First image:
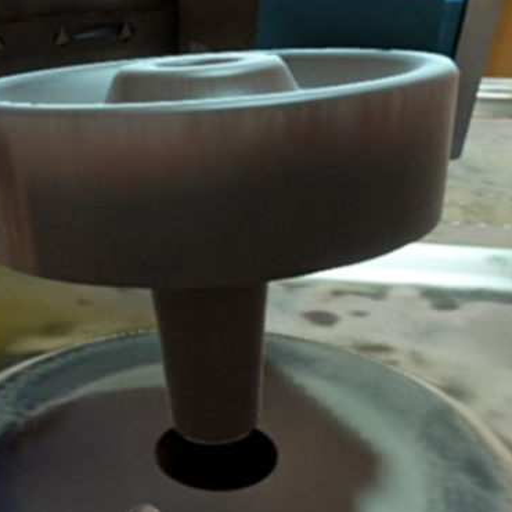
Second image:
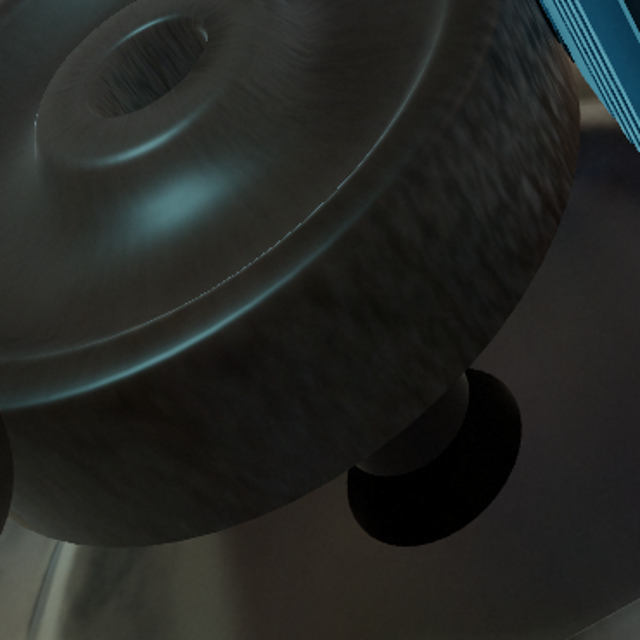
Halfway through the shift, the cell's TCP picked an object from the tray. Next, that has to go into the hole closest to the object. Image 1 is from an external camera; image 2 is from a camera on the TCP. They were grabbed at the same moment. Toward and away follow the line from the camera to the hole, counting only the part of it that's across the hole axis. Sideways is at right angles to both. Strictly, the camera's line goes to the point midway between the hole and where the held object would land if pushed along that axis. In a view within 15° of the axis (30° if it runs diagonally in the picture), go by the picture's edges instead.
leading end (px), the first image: x=215, y=422
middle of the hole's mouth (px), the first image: x=216, y=452
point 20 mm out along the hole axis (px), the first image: x=220, y=348
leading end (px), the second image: x=408, y=415
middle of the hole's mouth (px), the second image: x=432, y=452
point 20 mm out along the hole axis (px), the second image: x=341, y=339
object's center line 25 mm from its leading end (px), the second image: x=299, y=273
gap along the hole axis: 6.3 mm
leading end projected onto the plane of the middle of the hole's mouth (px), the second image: x=435, y=449
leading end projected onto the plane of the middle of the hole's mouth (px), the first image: x=214, y=453
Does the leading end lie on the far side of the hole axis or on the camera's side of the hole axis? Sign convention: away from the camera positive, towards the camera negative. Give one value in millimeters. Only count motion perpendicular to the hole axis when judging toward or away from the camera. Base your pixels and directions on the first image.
-0.4
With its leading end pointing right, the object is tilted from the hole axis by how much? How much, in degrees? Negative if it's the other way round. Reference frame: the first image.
4.4
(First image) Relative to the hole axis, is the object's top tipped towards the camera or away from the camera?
away
